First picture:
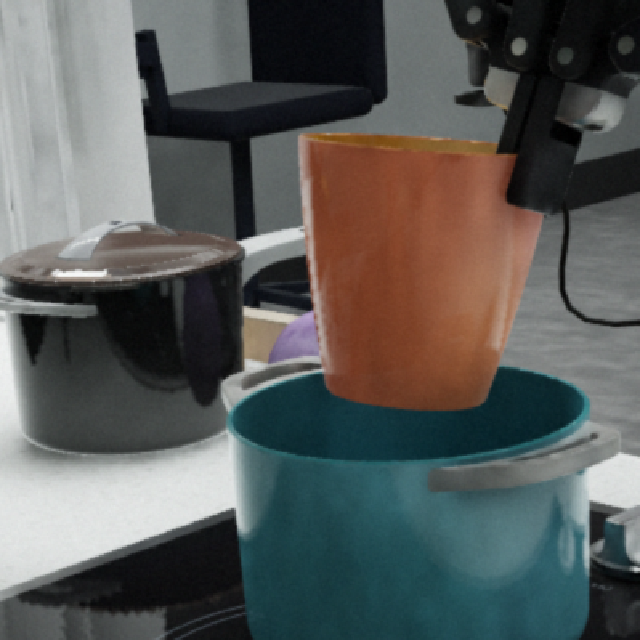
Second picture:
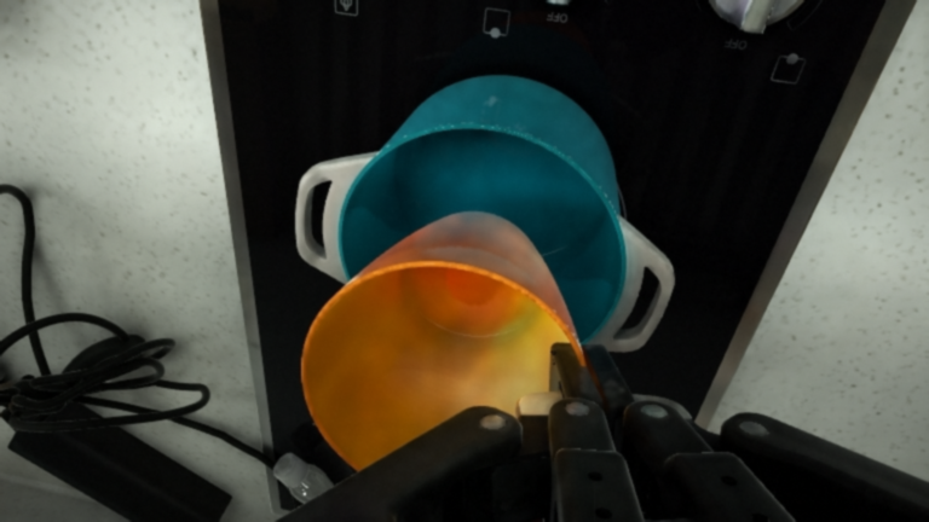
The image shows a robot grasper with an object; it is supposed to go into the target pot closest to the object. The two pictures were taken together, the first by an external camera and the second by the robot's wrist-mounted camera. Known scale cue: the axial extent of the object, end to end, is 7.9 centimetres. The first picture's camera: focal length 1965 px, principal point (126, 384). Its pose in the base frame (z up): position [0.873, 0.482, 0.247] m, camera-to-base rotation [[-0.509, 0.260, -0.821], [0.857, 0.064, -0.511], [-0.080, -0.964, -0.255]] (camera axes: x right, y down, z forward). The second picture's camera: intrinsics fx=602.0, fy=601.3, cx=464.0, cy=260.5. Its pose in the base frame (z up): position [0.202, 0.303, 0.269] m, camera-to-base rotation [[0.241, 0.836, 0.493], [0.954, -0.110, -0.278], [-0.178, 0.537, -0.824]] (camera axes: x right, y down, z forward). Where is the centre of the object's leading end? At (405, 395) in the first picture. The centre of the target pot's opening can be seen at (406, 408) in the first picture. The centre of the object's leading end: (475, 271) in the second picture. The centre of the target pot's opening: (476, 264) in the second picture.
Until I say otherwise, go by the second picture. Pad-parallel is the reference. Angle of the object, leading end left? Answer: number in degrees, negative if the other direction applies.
-7
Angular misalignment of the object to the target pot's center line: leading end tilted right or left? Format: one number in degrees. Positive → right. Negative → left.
0
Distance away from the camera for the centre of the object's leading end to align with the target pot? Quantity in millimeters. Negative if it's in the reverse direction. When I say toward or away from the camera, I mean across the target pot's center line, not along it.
-0.4
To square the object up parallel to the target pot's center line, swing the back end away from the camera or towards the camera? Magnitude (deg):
9° away
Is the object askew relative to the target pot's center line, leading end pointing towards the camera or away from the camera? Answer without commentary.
Away
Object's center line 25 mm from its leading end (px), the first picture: (411, 316)
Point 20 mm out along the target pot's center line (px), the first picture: (403, 346)
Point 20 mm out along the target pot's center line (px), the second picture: (468, 293)
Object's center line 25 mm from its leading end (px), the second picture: (467, 301)
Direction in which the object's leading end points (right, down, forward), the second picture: [0.14, -0.41, 0.90]
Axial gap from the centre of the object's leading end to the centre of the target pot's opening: 4.4 mm
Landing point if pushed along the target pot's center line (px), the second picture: (477, 265)
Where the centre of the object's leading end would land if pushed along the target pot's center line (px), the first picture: (405, 408)
